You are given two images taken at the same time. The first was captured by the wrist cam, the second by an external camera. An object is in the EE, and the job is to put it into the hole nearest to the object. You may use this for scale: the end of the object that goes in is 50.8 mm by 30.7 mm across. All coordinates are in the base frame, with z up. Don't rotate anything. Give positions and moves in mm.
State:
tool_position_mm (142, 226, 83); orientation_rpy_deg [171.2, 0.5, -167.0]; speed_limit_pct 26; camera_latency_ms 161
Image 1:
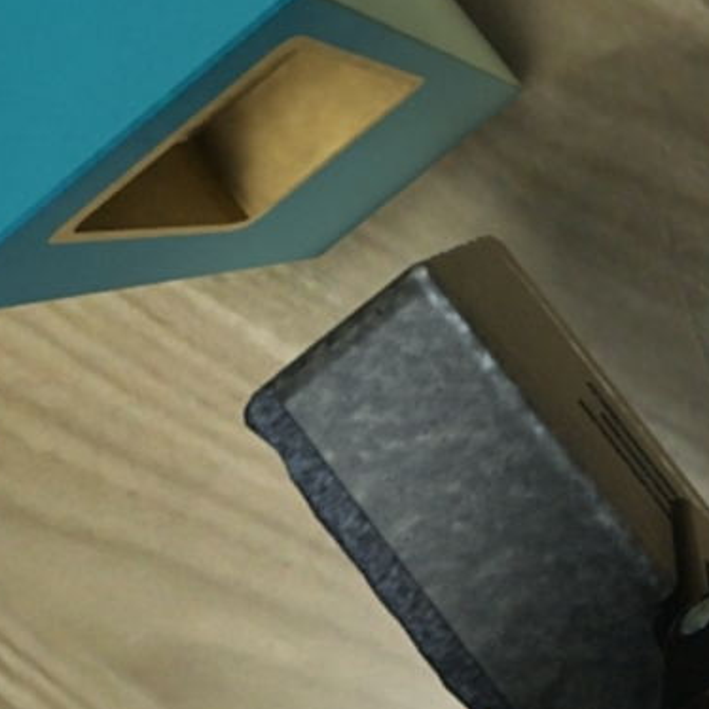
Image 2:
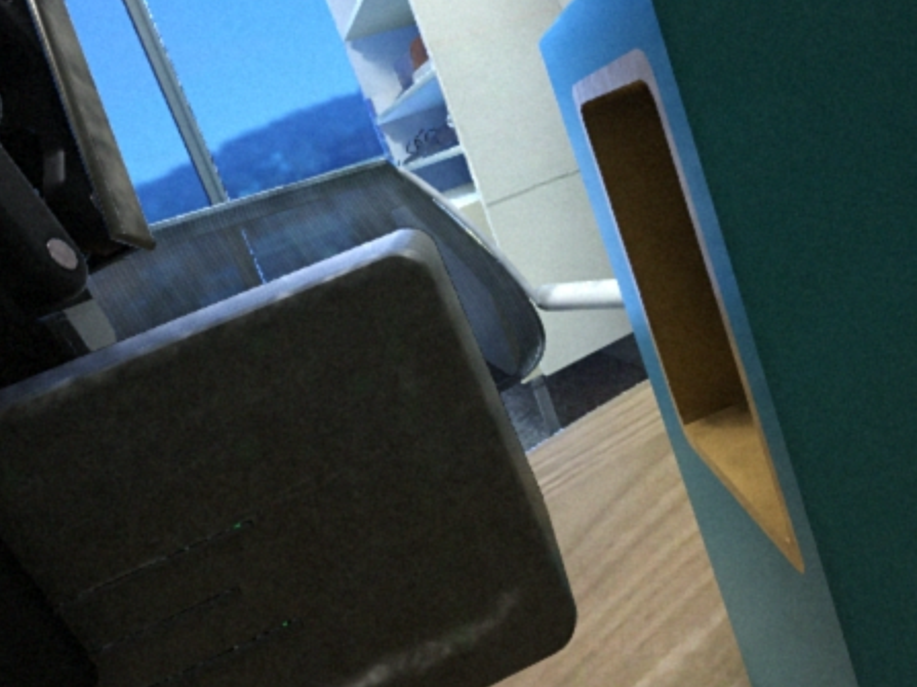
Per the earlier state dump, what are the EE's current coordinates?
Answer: (142, 226, 83)
